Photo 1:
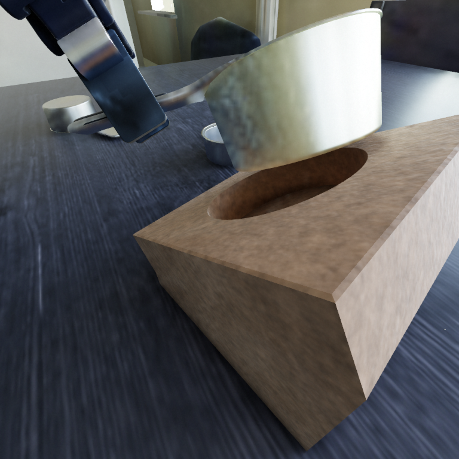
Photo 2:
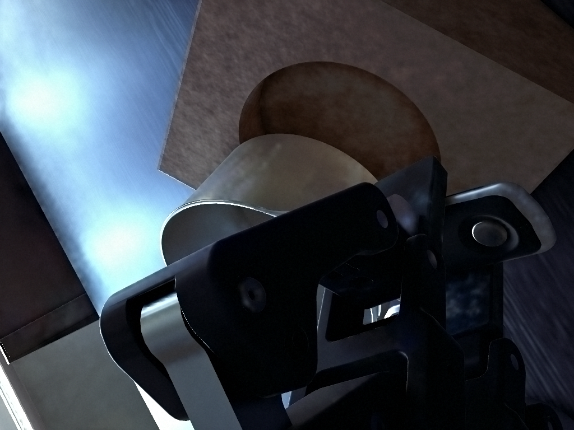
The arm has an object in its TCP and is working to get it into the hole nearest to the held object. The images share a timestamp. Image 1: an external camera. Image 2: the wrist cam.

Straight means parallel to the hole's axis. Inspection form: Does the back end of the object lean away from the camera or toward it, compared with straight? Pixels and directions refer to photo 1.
The back end leans 3° away from the camera.
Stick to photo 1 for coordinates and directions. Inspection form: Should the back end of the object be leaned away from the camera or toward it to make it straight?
The back end should be leaned 3° toward the camera.
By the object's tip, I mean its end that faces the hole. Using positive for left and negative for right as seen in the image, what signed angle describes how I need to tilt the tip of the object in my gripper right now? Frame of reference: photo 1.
-4°
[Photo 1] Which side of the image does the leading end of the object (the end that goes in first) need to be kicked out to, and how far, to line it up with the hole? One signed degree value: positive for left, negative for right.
-4°
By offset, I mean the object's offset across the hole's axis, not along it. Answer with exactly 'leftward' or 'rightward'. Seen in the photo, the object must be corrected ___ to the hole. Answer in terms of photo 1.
leftward
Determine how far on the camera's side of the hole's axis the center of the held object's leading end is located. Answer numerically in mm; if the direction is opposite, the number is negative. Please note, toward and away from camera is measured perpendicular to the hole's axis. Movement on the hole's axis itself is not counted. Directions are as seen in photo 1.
-18.2
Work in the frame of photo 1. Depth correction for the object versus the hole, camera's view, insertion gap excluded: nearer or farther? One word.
nearer
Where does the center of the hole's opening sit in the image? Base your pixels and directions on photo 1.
[279, 180]
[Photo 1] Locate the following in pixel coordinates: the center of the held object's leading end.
[301, 148]
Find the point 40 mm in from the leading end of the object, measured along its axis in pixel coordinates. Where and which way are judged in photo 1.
[284, 70]
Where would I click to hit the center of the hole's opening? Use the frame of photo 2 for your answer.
[334, 157]
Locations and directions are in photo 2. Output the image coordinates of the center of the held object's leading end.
[308, 208]
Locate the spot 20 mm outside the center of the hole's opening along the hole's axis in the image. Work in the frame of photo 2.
[318, 188]
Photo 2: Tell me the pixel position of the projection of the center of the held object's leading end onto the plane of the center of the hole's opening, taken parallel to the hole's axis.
[314, 196]
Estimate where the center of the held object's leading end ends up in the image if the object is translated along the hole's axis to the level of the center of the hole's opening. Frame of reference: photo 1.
[305, 162]
